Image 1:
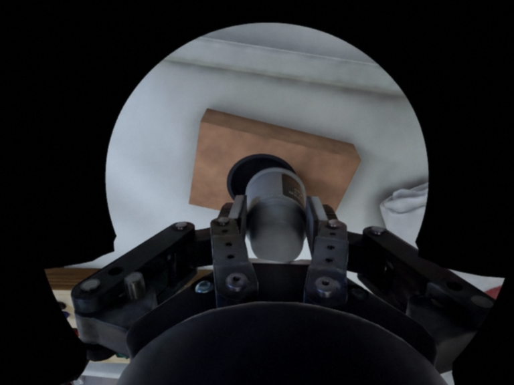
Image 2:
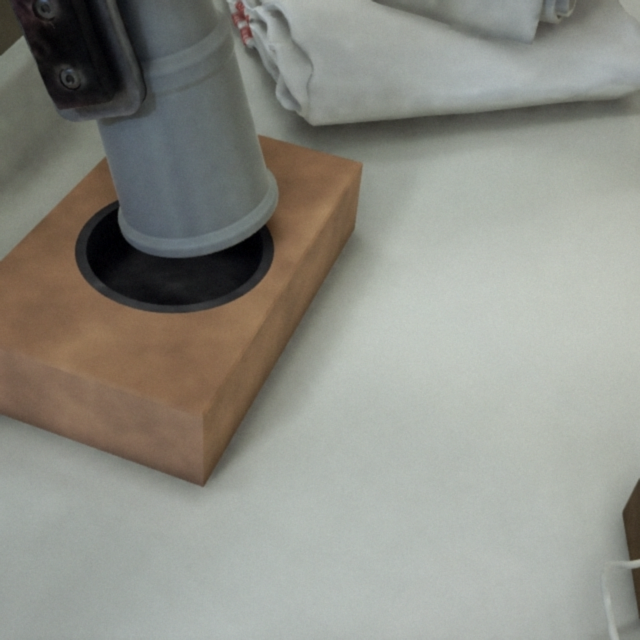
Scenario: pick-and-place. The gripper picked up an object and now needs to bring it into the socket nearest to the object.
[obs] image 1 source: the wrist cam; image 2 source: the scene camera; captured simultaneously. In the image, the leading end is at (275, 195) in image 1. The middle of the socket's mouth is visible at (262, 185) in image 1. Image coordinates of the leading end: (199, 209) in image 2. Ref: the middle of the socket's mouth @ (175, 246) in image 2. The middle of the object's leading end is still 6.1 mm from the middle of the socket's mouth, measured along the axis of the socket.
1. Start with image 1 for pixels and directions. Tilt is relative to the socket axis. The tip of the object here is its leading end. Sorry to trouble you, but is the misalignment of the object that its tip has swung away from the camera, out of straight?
Yes
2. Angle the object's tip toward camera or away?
toward
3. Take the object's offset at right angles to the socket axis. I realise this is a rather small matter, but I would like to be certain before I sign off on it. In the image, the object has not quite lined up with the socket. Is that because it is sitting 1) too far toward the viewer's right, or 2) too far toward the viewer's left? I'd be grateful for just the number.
1
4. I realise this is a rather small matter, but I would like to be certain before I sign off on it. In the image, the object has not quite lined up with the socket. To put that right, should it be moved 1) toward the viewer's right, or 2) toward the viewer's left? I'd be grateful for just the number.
2
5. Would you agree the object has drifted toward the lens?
No
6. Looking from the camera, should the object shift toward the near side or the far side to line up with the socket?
Near side
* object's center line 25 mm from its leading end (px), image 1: (275, 209)
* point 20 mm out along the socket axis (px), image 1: (261, 200)
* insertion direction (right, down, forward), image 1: [0.04, -0.57, 0.82]
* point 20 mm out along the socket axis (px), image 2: (174, 186)
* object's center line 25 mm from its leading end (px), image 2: (178, 131)
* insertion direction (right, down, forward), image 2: [-0.08, 0.73, 0.68]
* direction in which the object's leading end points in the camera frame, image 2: [0.15, 0.74, 0.66]
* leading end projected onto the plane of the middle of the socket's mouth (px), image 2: (200, 226)
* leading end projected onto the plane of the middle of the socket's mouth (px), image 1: (275, 190)
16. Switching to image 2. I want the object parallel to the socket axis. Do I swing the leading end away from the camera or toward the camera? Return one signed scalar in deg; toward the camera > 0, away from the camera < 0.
-3
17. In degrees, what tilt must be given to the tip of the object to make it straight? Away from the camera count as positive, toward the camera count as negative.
+3°
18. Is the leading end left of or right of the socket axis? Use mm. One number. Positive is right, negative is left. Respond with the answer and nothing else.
7
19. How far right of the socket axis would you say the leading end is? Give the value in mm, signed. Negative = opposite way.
7
